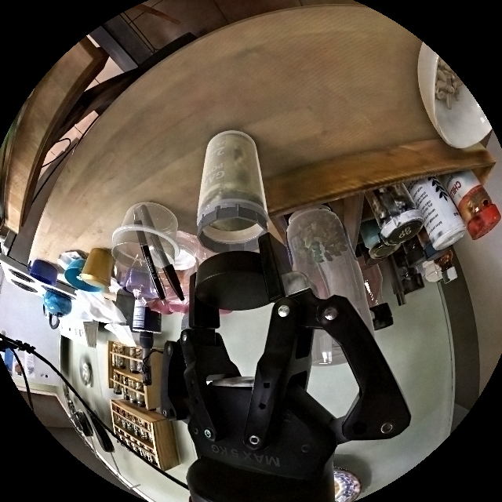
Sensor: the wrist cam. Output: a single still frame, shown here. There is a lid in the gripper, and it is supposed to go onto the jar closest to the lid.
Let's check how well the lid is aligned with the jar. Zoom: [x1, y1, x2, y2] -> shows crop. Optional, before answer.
[150, 160, 290, 300]
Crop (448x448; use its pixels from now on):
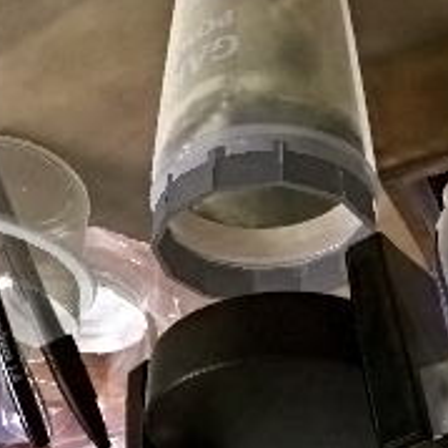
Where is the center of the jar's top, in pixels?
[265, 253]
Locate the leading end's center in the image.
[282, 373]
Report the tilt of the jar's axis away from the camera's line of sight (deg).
58
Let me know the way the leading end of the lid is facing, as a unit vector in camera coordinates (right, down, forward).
[-0.06, -0.78, 0.63]
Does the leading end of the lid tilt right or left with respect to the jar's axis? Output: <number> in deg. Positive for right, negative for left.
1
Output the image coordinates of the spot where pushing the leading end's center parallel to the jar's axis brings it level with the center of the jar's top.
[277, 271]
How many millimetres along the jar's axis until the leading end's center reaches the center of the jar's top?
23.0 mm
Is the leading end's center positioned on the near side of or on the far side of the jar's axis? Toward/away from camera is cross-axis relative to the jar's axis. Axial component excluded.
Far side
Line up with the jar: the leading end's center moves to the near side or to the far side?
Near side
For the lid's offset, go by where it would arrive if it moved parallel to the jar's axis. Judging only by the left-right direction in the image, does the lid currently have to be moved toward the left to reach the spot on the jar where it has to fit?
Yes
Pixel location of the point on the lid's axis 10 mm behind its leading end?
[284, 418]
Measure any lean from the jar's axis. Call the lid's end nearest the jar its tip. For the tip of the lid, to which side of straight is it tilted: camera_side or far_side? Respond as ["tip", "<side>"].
["tip", "far_side"]
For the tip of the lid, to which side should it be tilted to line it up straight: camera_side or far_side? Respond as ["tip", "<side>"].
["tip", "camera_side"]
